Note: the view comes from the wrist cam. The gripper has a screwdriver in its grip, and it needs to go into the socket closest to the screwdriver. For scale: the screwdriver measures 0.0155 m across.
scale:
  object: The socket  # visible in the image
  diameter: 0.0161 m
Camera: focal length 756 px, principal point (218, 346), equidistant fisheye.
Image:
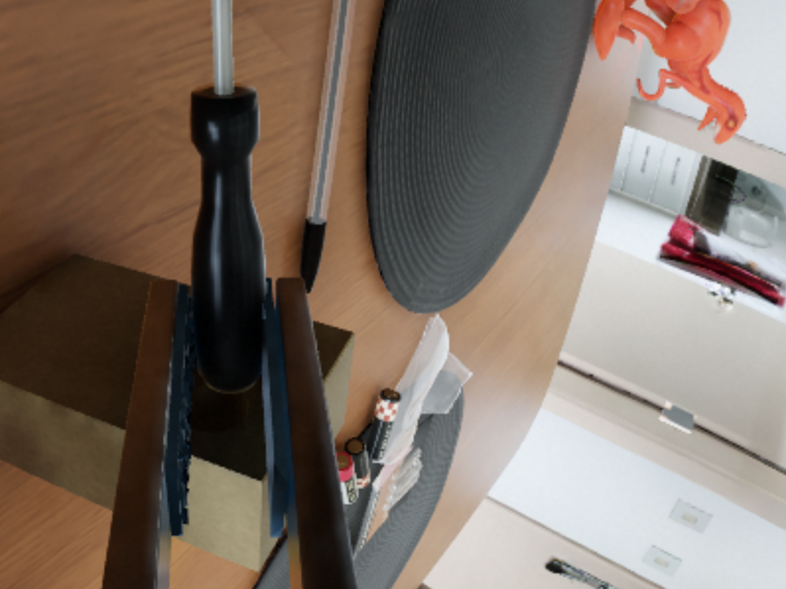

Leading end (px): (230, 380)
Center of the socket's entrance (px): (213, 407)
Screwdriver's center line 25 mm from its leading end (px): (228, 285)
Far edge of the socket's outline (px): (213, 383)
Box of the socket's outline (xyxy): [177, 383, 248, 432]
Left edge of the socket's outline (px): (177, 407)
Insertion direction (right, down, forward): [0.02, 0.78, 0.63]
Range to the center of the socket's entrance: 17.1 cm
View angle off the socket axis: 47°
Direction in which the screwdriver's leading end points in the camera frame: [0.03, 0.81, 0.59]
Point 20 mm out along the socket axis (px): (211, 337)
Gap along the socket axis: 6.0 mm
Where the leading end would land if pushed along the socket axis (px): (231, 400)
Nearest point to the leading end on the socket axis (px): (212, 387)
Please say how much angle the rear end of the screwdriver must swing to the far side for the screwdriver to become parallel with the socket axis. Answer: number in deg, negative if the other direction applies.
-3
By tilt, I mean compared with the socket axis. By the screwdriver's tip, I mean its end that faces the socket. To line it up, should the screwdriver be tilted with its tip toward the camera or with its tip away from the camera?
Tilt it 3° with its tip away from the camera.
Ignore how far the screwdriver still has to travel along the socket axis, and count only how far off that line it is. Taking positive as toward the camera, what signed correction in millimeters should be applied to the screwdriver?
+2.2 mm
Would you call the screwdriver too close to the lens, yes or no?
No
